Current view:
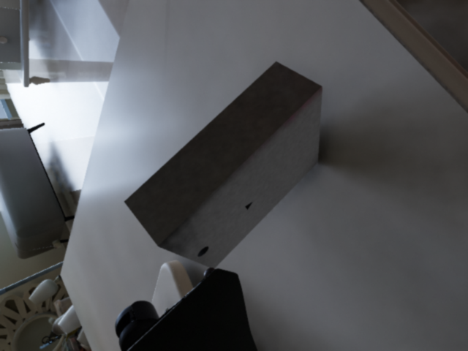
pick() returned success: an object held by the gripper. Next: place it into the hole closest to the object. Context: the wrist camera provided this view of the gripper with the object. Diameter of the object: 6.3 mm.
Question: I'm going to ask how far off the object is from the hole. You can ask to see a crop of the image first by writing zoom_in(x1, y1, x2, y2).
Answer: zoom_in(150, 220, 250, 320)
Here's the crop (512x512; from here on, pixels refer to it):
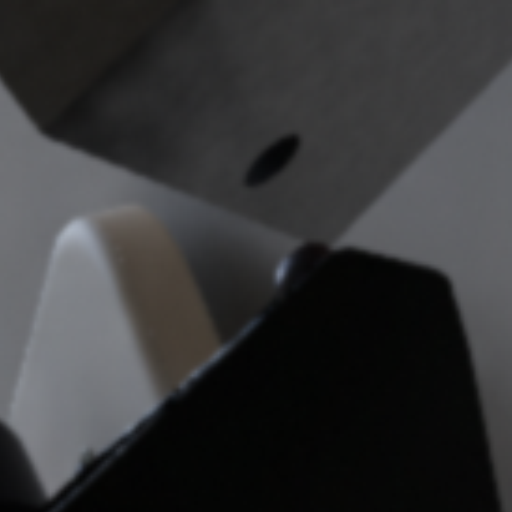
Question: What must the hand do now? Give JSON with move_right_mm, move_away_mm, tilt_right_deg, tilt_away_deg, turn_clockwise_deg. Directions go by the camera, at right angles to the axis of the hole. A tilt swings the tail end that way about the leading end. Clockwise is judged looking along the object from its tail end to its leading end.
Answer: {"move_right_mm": 4.5, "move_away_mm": 2.4, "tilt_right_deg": -1, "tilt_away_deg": -8, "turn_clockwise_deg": 0}
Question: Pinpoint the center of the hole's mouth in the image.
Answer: (272, 161)
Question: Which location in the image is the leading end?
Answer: (292, 258)
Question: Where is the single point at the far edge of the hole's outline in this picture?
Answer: (280, 170)
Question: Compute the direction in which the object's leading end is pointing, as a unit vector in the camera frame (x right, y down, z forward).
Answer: [-0.68, -0.64, 0.34]
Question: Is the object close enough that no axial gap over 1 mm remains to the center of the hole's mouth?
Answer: No
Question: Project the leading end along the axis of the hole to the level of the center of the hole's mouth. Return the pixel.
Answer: (232, 185)
